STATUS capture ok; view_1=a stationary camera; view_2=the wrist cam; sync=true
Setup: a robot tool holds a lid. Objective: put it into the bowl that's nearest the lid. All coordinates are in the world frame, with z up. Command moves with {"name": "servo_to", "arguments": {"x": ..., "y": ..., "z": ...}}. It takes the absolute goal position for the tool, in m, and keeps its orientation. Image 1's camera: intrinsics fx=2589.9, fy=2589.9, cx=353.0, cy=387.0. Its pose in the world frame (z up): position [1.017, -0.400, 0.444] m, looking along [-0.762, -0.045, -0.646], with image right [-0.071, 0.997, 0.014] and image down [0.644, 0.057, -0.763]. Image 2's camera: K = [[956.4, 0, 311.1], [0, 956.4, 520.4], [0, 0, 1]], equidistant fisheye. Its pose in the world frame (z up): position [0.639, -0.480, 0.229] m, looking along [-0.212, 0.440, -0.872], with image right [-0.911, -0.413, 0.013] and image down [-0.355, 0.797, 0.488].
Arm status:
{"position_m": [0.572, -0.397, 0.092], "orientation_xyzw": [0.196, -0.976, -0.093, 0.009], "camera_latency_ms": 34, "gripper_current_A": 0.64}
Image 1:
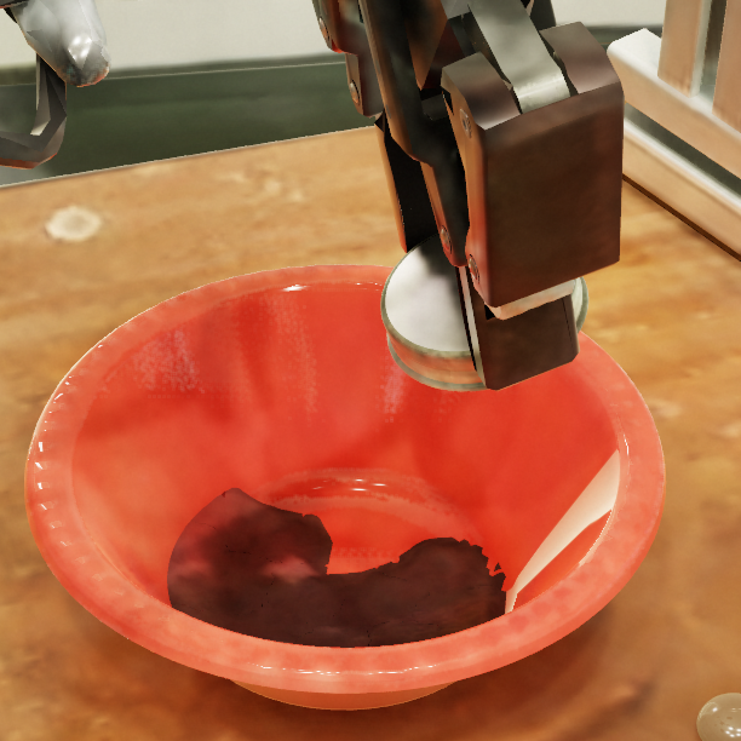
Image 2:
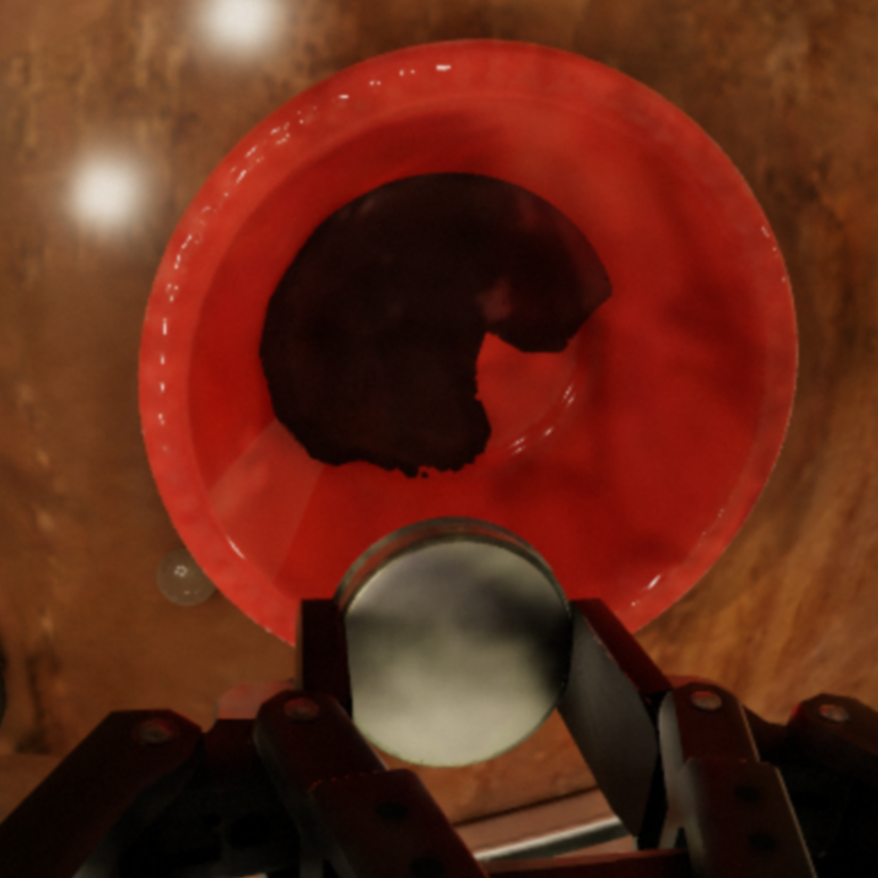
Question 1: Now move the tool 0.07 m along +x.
{"name": "servo_to", "arguments": {"x": 0.642, "y": -0.397, "z": 0.092}}
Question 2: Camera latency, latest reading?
34 ms
